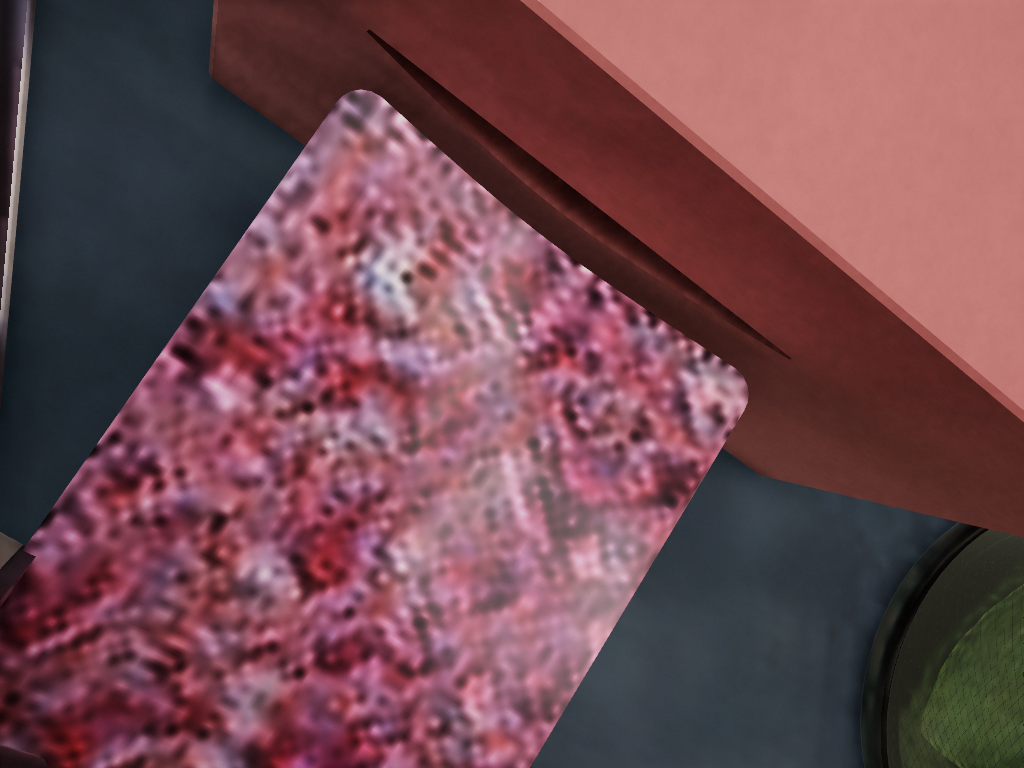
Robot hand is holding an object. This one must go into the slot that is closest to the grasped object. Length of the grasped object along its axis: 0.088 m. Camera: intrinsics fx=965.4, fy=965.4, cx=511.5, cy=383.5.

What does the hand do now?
It's lined up and straight, so slide it straight in.
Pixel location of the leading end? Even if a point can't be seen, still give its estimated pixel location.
(563, 242)
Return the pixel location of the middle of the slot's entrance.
(582, 212)
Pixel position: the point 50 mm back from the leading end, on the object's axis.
(306, 638)
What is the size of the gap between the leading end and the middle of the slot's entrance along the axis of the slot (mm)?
3.9 mm
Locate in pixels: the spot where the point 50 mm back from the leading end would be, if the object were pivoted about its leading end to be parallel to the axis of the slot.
(308, 642)
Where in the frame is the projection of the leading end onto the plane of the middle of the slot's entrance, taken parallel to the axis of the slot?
(581, 213)
